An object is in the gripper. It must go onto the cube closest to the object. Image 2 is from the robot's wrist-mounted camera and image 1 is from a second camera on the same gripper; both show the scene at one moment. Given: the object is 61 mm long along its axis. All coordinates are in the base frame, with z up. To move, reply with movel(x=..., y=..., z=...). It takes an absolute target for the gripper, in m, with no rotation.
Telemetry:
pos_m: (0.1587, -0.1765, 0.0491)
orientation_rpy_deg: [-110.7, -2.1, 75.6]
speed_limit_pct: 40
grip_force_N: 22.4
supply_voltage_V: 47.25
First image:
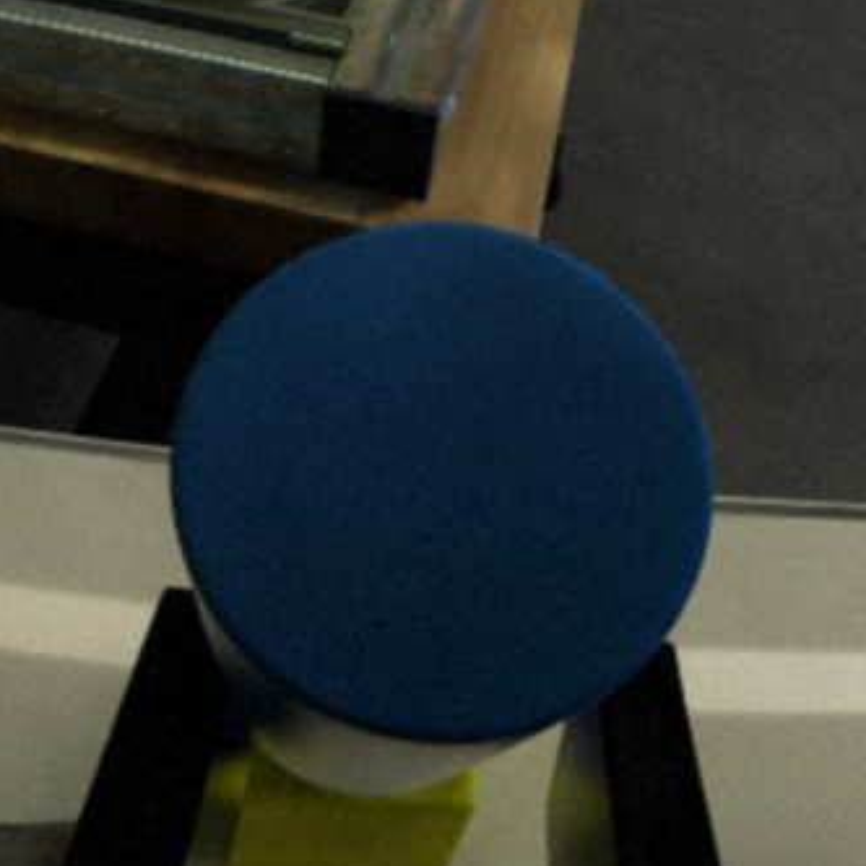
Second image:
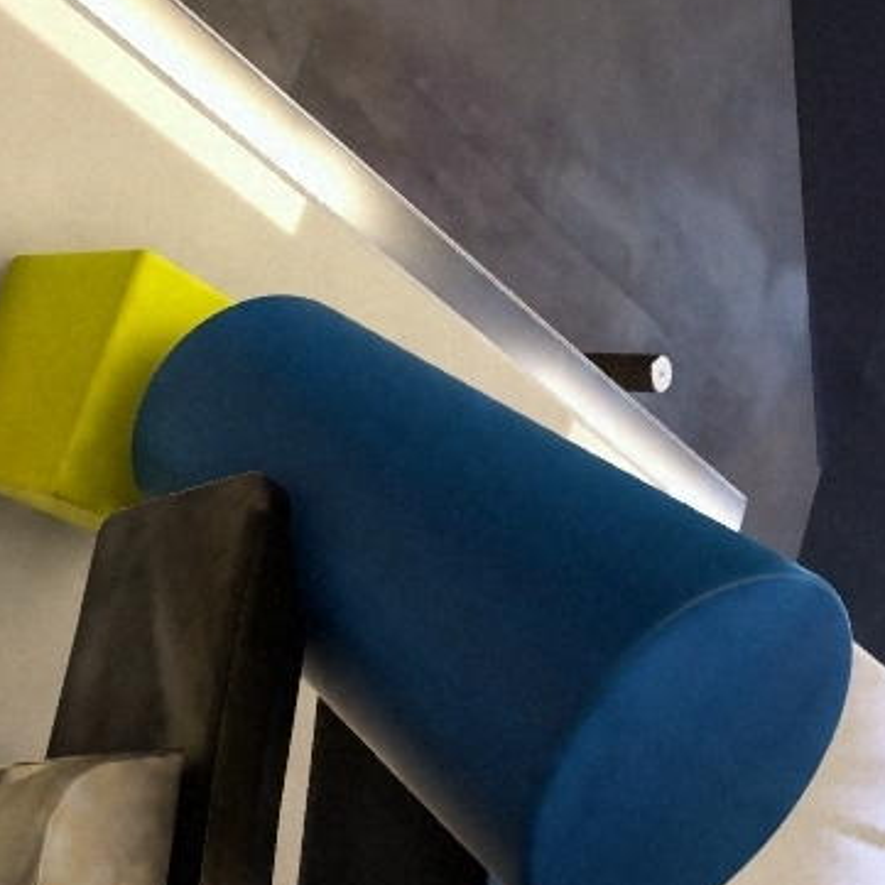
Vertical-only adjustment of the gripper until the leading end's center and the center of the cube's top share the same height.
movel(x=0.1587, y=-0.1765, z=0.0434)
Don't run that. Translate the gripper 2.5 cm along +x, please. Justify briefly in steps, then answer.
Now at (0.1587, -0.1765, 0.0491)
Move by (0.0250, 0.0000, 0.0000)
x: 0.1587 + 0.0250 = 0.1837
y: -0.1765 + 0.0000 = -0.1765
z: 0.0491 + 0.0000 = 0.0491
Answer: movel(x=0.1837, y=-0.1765, z=0.0491)
